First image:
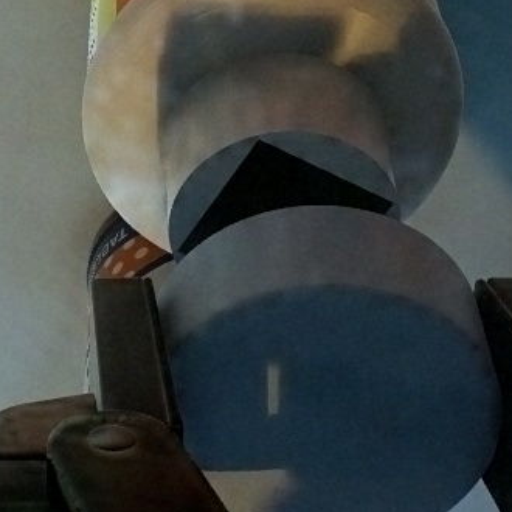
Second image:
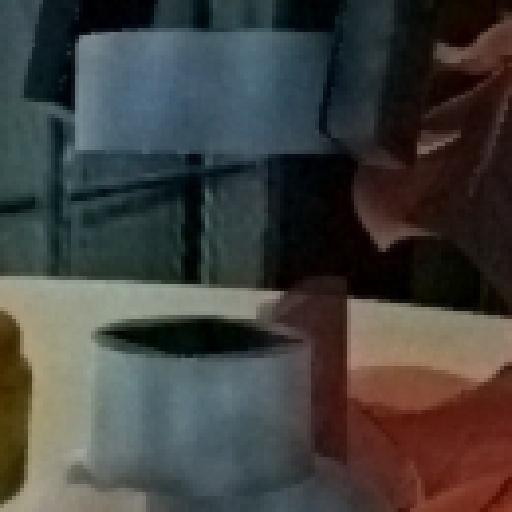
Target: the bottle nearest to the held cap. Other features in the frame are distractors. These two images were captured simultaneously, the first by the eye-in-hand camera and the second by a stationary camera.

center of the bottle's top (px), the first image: (283, 228)
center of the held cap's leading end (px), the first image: (310, 344)
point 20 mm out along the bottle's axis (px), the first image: (295, 325)
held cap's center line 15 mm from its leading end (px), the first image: (319, 426)
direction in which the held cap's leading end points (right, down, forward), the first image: [0.10, -0.58, 0.81]
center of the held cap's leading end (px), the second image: (217, 152)
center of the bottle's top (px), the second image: (200, 336)
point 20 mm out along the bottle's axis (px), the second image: (202, 194)
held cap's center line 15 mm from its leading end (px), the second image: (218, 44)
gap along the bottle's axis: 26 mm
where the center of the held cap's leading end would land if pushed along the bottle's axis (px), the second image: (213, 335)
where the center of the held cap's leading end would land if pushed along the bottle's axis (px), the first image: (293, 216)
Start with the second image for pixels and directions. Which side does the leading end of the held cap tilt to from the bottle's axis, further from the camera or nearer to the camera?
nearer
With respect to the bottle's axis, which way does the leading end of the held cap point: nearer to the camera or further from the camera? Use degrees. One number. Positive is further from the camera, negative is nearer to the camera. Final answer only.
-4
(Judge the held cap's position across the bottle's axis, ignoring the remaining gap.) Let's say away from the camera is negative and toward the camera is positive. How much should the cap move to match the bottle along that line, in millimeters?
+1 mm
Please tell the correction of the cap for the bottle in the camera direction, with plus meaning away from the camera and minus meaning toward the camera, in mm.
-1 mm
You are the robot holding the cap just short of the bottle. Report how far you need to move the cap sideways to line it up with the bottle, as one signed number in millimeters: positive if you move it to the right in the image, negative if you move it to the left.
-2 mm
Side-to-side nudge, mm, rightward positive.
-2 mm
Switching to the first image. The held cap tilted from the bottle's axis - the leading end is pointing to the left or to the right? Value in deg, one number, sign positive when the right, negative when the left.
1
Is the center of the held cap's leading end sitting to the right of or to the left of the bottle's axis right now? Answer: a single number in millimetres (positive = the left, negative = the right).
-2
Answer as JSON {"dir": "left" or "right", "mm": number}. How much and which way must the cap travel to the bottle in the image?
{"dir": "left", "mm": 2}
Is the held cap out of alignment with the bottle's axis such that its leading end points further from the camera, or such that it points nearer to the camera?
further
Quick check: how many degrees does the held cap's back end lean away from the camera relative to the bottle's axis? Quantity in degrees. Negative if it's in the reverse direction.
-4
